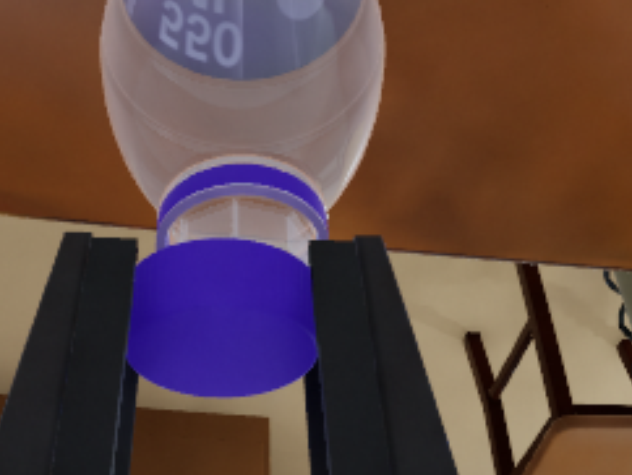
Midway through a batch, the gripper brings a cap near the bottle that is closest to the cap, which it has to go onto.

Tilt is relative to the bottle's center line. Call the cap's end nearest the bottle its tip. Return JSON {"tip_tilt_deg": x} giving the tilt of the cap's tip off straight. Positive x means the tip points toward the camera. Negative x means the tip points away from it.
{"tip_tilt_deg": 6}
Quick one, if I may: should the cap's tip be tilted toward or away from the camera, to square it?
Away
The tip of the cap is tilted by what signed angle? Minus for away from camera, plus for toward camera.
+6°
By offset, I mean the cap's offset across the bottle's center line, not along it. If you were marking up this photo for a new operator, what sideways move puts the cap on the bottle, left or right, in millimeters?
Right, 3 mm
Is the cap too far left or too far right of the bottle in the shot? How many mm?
Left, 3 mm
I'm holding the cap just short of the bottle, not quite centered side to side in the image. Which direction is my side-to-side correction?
Rightward.
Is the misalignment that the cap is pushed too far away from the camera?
No
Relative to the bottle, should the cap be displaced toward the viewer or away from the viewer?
Away from the viewer
